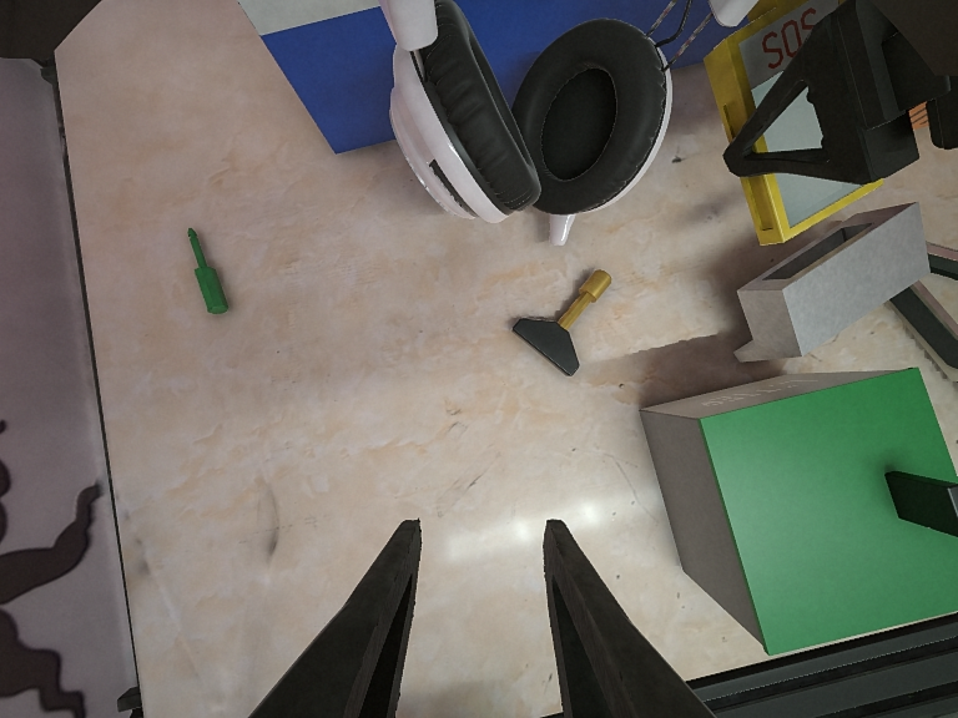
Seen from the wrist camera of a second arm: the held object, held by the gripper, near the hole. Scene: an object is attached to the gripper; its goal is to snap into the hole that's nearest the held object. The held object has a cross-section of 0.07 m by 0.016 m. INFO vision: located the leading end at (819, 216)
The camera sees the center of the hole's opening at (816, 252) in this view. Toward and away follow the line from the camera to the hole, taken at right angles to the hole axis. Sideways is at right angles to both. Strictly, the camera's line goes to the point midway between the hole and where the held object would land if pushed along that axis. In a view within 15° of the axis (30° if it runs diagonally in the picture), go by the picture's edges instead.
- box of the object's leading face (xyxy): [759, 184, 885, 246]
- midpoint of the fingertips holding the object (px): (785, 118)
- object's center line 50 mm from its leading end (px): (799, 139)
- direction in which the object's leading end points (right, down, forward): [0.50, 0.83, 0.24]
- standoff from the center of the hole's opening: 23.3 mm
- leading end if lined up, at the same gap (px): (808, 220)
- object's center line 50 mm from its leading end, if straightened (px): (800, 139)
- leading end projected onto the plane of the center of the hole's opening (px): (827, 249)
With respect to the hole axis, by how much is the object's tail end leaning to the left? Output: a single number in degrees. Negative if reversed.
0
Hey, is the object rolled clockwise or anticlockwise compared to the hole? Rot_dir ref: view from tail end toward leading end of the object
clockwise
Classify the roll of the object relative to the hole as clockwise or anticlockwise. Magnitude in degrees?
clockwise, 4 degrees
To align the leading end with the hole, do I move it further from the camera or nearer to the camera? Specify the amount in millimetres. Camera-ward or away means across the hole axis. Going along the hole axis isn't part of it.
Can't tell exactly from this view: somewhere between 4.0 mm nearer and 7.0 mm further. I'd look again from closer, or from another side.
